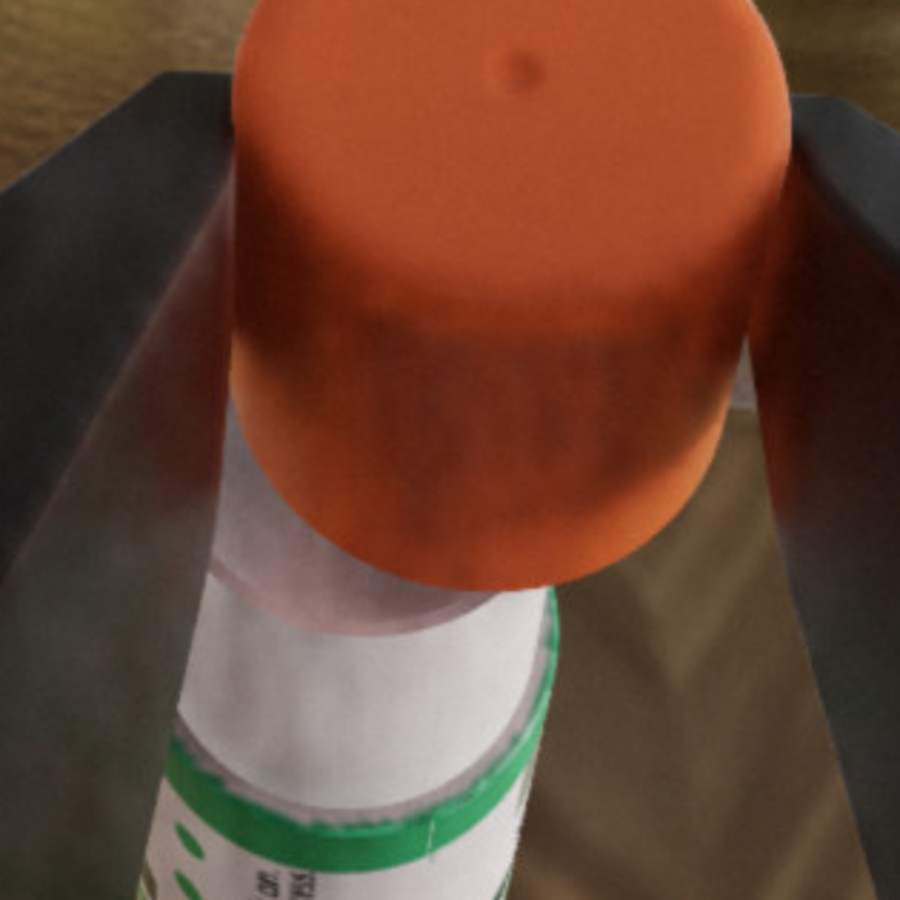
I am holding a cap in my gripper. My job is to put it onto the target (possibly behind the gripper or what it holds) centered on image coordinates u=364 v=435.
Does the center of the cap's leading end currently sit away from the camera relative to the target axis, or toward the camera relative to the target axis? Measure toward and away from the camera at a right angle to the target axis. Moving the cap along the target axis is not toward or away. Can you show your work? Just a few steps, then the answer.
Leading end at [478, 352], target at [364, 435]
Gap along the axis ≈ 10.7 mm
Pushed straight on, it lands at [461, 466]
Its miss has a component of 17.1 px toward the camera
Scale that way ≈ 16.44 px/mm
Offset = 17.1 / 16.44 = 1.0 mm
Answer: Toward
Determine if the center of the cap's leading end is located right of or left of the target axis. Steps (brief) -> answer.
Leading end at [478, 352], target at [364, 435]
Gap along the axis ≈ 10.7 mm
Pushed straight on, it lands at [461, 466]
Its miss has a component of 99.9 px right
Scale that way ≈ 18.17 px/mm
Offset = 99.9 / 18.17 = 5.5 mm
Answer: Right
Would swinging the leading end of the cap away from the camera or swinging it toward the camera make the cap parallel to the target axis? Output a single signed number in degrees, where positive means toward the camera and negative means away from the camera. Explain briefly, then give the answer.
If it were straight, the cap would be seen about 34° from end-on
It's seen about 32° from end-on
Its top leans 34 - 32 = 2° toward the camera, so its leading end points away from the camera
Answer: 2
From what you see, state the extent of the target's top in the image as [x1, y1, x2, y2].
[156, 261, 571, 637]
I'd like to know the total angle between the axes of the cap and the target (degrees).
2 degrees
